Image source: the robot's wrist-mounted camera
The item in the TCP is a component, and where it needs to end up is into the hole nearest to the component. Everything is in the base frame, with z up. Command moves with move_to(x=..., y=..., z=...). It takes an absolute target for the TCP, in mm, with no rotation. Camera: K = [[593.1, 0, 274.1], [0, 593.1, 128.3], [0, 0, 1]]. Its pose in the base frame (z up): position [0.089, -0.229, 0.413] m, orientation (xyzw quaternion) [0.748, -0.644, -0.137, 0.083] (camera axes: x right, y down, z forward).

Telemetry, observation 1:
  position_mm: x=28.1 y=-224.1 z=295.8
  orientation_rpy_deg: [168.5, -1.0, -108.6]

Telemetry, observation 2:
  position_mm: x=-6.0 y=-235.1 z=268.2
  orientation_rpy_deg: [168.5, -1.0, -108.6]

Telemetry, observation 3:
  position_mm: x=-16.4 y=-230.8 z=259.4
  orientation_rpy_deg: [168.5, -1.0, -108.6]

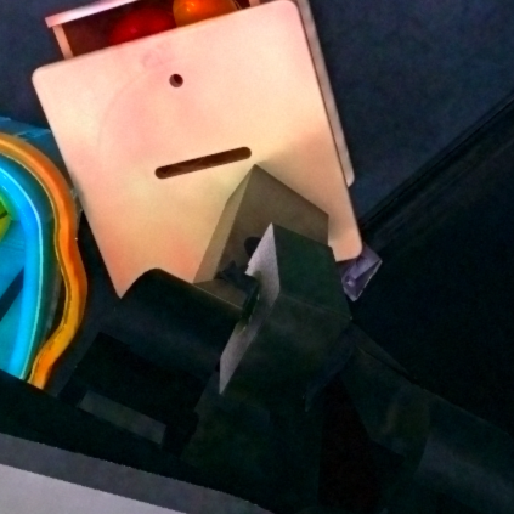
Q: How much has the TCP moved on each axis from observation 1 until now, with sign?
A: x=-44.5 y=-6.7 z=-36.4

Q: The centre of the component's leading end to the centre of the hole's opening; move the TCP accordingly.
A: move_to(x=-21.2, y=-228.2, z=257.2)
